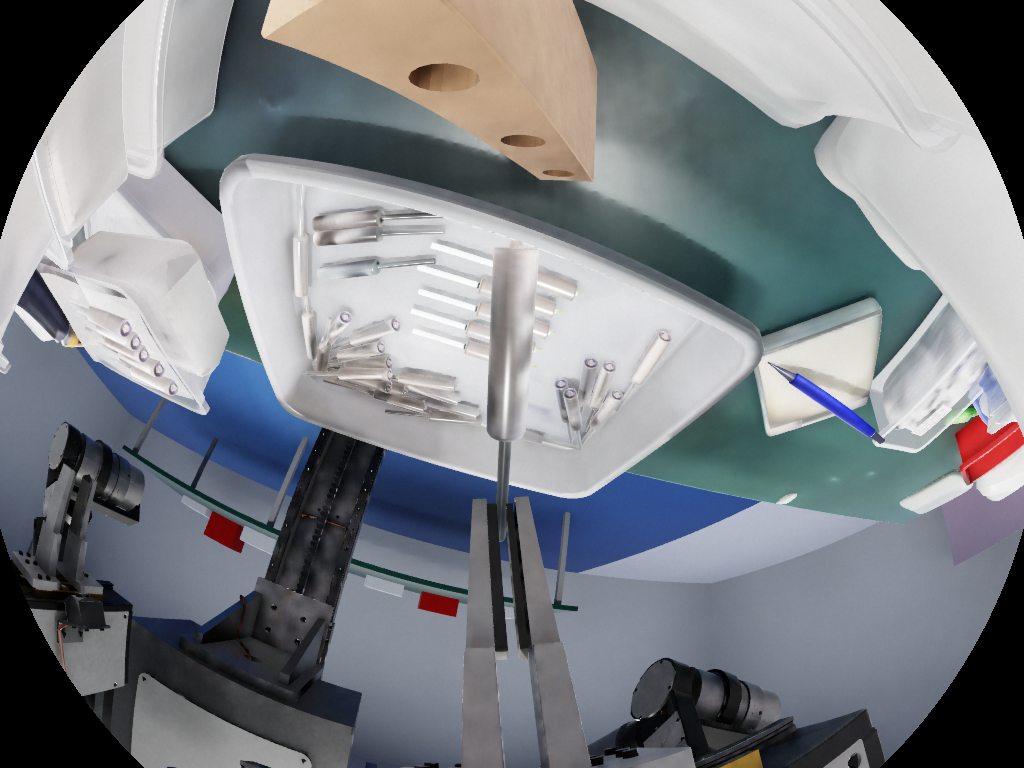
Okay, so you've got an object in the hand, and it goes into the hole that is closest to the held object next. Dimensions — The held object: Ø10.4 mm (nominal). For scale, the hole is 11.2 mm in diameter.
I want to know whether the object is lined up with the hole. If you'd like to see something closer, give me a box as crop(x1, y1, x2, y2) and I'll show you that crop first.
crop(350, 60, 740, 450)
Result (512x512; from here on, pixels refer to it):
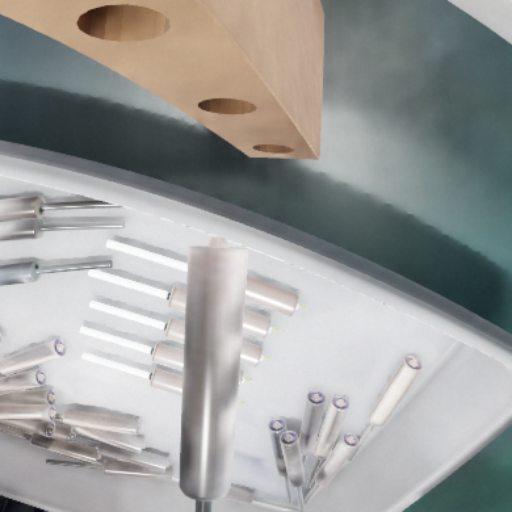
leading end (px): (218, 236)
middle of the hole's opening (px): (227, 106)
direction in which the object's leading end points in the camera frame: [0.06, -0.93, -0.37]
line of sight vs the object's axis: 89 degrees
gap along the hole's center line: 0.027 m
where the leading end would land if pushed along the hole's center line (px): (227, 93)
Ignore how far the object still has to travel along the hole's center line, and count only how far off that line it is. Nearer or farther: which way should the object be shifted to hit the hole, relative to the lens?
Farther
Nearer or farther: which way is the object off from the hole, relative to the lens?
Nearer
